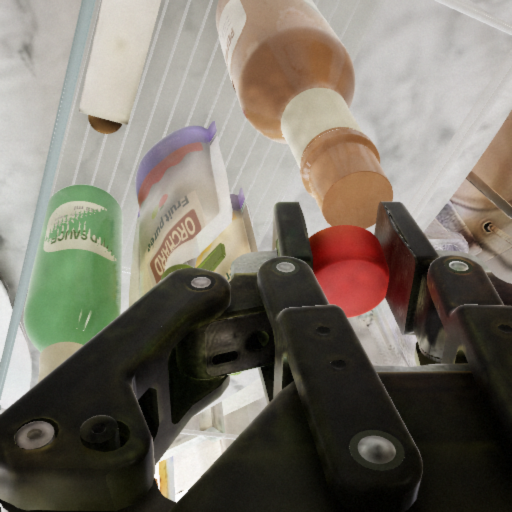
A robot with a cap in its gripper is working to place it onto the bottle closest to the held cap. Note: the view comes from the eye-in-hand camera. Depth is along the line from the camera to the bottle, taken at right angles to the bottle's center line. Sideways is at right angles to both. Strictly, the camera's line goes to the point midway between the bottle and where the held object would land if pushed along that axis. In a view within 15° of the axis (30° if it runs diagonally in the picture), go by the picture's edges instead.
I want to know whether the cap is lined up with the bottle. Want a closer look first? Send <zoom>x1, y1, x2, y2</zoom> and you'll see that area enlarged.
<zoom>170, 140, 440, 410</zoom>
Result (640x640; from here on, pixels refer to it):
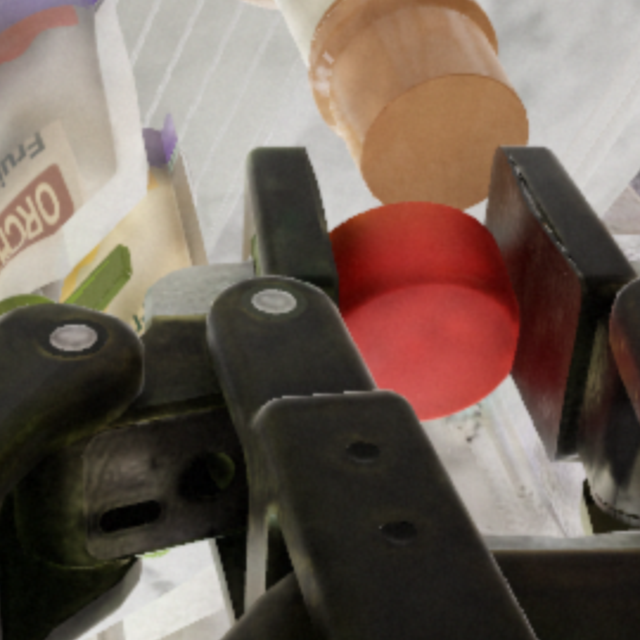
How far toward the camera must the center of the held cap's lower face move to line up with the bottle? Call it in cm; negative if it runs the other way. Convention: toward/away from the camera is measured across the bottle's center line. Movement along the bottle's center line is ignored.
0.0
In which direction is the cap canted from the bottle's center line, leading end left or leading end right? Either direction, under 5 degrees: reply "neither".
Right
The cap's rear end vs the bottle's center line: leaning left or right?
Left
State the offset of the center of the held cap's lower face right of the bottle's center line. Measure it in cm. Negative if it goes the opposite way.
-1.1
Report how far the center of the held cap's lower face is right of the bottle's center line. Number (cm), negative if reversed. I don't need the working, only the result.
-1.1
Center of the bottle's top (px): [444, 148]
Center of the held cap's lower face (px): [400, 280]
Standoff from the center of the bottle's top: 1.9 cm
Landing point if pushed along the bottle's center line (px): [363, 187]
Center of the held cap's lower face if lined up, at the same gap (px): [488, 239]
